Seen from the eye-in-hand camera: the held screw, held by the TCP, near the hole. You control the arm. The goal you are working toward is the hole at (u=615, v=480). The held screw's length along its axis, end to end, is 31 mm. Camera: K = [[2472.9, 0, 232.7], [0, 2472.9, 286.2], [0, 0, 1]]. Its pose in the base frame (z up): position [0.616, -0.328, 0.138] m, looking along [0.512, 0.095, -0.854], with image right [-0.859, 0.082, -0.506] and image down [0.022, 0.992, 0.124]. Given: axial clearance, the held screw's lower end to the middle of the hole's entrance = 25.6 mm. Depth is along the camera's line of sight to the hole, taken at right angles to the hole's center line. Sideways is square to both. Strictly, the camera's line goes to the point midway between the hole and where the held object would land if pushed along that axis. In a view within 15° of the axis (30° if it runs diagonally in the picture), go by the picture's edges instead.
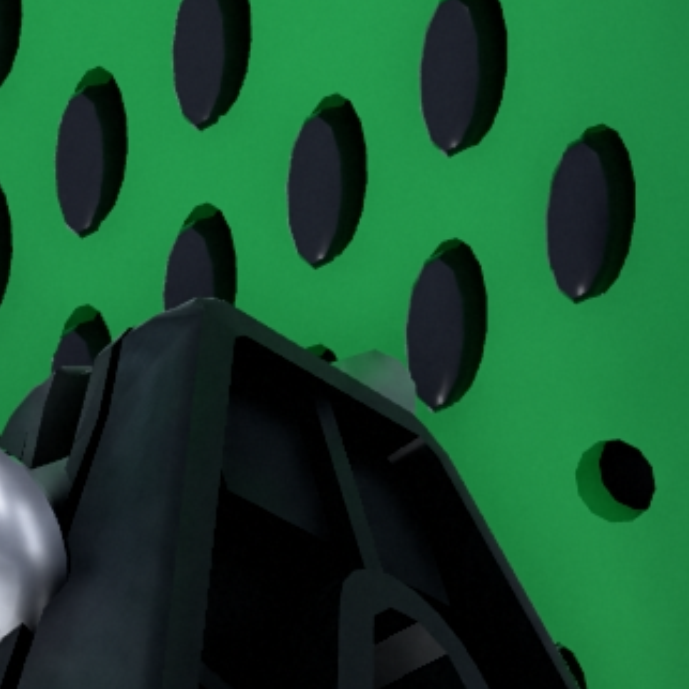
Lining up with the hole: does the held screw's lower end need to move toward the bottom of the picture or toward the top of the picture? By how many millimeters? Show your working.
Leading end at (375, 395), hole at (615, 480)
Gap along the axis ≈ 25.6 mm
Pushed straight in, it lands at (606, 313)
Its miss has a component of 157.1 px toward the top of the picture
Scale that way ≈ 19.8 px/mm
Offset = 157.1 / 19.8 = 7.9 mm
Answer: Down, 7.9 mm
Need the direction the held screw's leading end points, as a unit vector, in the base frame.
[0.02, -0.01, -1.00]
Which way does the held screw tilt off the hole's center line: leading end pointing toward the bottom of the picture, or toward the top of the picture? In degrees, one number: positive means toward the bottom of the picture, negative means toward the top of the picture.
-1
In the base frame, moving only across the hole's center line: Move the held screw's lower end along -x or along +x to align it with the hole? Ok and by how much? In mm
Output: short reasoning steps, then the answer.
Move toward the bottom of the picture ≈ 7.9 mm, along [-0.37, 0.93, 0.00]
Move to the far side ≈ 3.3 mm, along [0.93, 0.37, 0.00]
x: 7.9 × -0.37 + 3.3 × 0.93 = 0.1 mm
Answer: +x, 0.1 mm
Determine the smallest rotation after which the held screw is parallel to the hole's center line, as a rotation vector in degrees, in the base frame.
[1, 1, 0]
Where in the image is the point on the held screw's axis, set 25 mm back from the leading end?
(41, 526)
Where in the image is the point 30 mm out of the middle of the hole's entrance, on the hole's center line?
(339, 622)
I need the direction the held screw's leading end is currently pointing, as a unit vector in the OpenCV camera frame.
[0.49, -0.14, 0.86]
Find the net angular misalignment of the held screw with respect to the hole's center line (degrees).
1°
